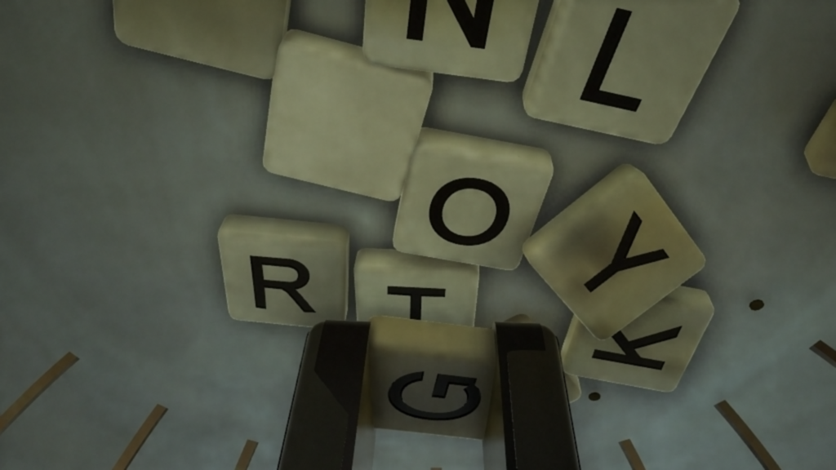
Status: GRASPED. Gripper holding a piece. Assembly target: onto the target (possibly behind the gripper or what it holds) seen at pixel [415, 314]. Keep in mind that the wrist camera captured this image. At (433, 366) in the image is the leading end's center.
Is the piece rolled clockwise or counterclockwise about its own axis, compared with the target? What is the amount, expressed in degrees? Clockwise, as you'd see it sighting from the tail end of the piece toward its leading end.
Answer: 7° clockwise
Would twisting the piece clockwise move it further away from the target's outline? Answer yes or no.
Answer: Yes
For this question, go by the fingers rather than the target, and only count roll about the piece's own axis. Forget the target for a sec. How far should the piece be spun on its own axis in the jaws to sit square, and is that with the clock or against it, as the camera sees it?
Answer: 7 degrees against the clock
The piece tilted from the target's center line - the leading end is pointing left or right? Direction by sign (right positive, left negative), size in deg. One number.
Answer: -1
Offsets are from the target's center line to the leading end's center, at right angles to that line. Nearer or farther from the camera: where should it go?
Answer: farther
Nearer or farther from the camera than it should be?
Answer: nearer
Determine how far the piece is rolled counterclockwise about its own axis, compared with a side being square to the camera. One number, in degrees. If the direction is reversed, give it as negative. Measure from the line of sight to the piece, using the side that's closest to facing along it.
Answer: -8
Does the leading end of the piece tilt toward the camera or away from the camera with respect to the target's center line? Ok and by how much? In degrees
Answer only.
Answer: 4° toward
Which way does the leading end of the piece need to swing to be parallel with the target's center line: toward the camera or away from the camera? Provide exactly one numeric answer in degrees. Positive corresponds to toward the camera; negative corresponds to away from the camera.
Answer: -4
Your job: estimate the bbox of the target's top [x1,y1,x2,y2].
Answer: [351, 265, 481, 357]
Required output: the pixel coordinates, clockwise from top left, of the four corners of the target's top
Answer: (351, 265), (481, 271), (471, 357), (357, 351)
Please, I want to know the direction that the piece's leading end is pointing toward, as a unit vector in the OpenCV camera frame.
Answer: [0.04, -0.67, 0.74]
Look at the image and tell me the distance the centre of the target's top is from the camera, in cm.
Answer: 9.8 cm
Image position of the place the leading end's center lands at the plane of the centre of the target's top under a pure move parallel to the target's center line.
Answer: (436, 286)
